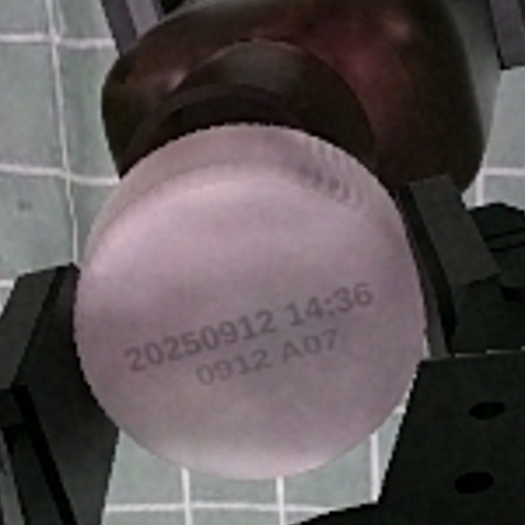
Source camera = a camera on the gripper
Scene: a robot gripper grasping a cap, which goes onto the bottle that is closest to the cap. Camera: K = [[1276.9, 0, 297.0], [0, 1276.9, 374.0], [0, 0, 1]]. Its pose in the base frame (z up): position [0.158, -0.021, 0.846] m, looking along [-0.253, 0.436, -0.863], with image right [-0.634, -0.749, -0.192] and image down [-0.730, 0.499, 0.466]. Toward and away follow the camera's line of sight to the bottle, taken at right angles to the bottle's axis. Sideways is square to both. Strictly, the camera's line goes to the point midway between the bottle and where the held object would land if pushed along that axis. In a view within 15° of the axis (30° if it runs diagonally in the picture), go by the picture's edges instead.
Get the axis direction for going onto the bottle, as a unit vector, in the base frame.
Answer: [0.00, 0.00, -1.00]
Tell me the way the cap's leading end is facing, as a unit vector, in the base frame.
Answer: [0.17, 0.18, -0.97]
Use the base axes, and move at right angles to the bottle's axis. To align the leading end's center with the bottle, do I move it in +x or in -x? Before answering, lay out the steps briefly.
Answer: Move right ≈ -6.9 mm, along [-0.94, -0.34, 0.00]
Move away from the camera ≈ 2.1 mm, along [-0.34, 0.94, 0.00]
x: -6.9 × -0.94 + 2.1 × -0.34 = 5.8 mm
So: +x
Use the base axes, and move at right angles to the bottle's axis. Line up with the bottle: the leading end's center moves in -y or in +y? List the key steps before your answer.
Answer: Move right ≈ -6.9 mm, along [-0.94, -0.34, 0.00]
Move away from the camera ≈ 2.1 mm, along [-0.34, 0.94, 0.00]
y: -6.9 × -0.34 + 2.1 × 0.94 = 4.3 mm
So: +y
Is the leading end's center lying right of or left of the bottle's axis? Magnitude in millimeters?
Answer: right, 6.9 mm
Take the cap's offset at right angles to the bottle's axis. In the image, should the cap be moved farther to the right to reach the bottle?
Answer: No
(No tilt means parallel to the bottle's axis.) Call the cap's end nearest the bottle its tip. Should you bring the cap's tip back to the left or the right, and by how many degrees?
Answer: The right, 13°
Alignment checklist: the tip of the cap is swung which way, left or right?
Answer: left
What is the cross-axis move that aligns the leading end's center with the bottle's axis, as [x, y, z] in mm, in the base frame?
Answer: [5.8, 4.3, 0.0]
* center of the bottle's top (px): (236, 203)
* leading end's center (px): (249, 282)
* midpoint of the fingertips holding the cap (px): (253, 312)
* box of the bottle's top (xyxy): [120, 84, 355, 314]
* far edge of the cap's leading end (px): (175, 408)
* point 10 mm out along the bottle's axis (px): (218, 230)
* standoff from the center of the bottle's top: 22.4 mm
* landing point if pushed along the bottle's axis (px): (284, 218)
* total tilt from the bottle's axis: 14°
